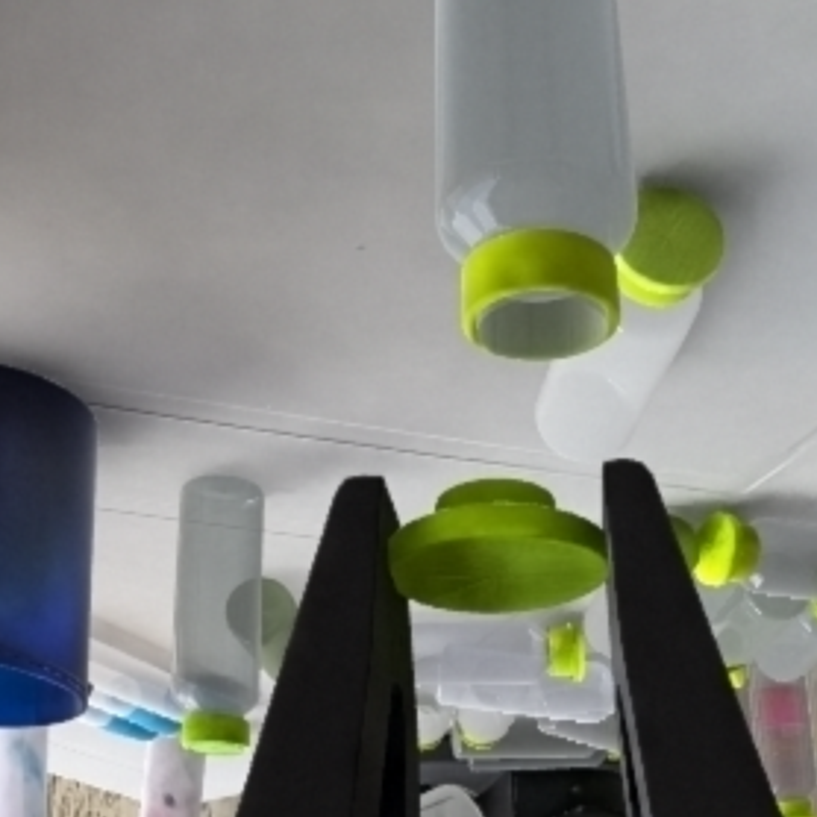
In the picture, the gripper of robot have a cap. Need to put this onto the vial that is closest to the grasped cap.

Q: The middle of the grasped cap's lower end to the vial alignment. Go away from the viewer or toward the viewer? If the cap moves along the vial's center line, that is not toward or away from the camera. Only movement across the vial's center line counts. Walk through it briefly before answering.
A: Leading end at (495, 501), vial at (542, 326)
Gap along the axis ≈ 18.6 mm
Pushed straight on, it lands at (487, 299)
Its miss has a component of 29.5 px toward the viewer
Scale that way ≈ 5.68 px/mm
Offset = 29.5 / 5.68 = 5.2 mm
Answer: away
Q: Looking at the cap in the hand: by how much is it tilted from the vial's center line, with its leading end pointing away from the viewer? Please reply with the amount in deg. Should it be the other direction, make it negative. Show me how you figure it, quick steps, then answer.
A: If it were straight, the cap would be seen about 68° from end-on
It's seen about 66° from end-on
Its rear end leans 68 - 66 = 2° toward the viewer, so its leading end points away from the viewer
Answer: 2
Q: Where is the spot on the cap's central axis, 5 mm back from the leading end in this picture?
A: (497, 560)
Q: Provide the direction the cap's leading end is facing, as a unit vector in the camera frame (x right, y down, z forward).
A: [-0.05, -0.85, 0.53]
